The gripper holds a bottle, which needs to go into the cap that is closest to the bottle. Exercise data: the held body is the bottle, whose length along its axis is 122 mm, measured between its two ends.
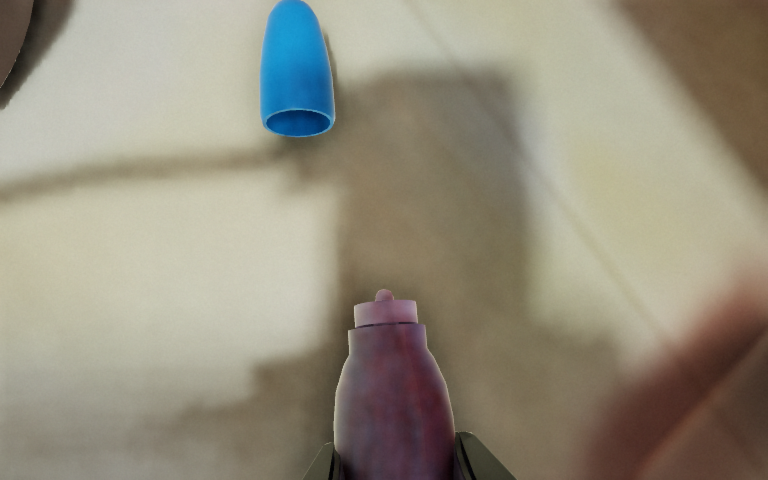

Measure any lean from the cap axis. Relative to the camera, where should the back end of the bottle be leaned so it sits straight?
Away from the camera

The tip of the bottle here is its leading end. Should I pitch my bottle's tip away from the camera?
No.

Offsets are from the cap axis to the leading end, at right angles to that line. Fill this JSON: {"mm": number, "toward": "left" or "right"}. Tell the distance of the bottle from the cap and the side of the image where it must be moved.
{"mm": 15.8, "toward": "left"}

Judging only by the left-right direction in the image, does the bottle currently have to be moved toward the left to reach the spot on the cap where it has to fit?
Yes

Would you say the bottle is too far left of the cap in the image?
No

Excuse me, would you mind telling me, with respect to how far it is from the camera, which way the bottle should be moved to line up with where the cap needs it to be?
Farther from the camera
